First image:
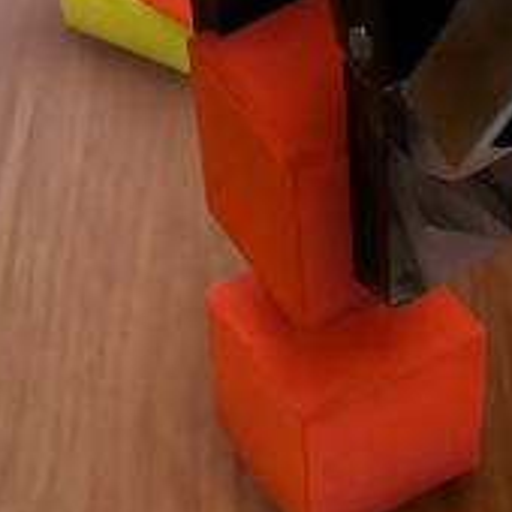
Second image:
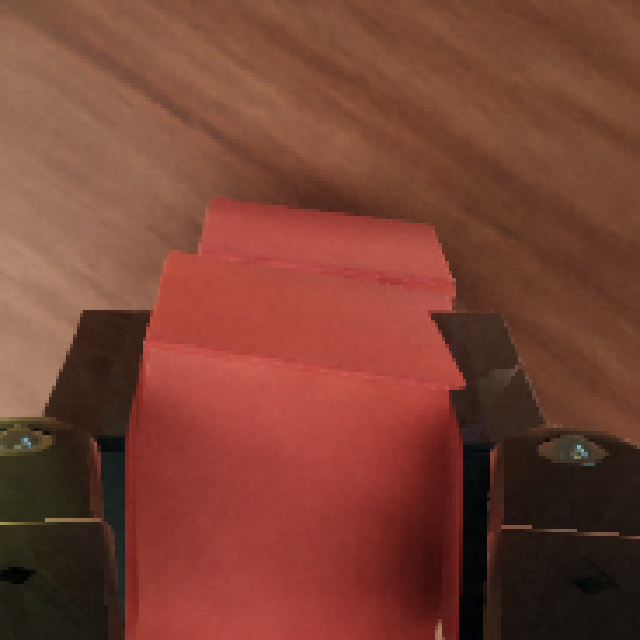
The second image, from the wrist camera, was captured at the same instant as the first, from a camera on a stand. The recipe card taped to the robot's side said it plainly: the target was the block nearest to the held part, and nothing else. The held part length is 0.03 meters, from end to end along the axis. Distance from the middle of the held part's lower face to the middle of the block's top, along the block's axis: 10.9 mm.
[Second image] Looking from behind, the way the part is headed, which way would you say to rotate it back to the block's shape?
Counterclockwise.
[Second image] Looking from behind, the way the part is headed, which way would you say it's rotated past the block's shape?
Clockwise.
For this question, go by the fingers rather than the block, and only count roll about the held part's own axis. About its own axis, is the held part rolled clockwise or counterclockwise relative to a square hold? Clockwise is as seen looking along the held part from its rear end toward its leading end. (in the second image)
clockwise
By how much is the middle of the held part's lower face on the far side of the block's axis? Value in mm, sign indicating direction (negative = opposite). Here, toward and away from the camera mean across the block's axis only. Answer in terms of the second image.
-3
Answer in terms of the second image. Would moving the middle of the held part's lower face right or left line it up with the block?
right
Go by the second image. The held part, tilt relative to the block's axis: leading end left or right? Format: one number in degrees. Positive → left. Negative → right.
0
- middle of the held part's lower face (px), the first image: (345, 233)
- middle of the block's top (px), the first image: (341, 309)
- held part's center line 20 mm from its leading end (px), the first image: (339, 121)
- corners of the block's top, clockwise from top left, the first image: (199, 289), (377, 211), (488, 330), (302, 419)
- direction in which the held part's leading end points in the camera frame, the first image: [0.04, 0.70, 0.71]
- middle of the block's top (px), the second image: (309, 396)
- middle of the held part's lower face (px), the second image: (287, 402)
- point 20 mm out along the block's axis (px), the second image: (313, 464)
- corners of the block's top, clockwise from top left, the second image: (195, 250), (458, 282), (420, 538), (165, 507)
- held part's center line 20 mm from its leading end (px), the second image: (288, 478)
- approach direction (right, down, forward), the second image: [0.01, -0.18, 0.98]
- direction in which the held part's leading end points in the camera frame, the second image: [0.01, -0.19, 0.98]
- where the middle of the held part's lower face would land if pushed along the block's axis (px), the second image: (286, 369)
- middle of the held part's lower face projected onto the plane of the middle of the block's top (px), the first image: (347, 289)
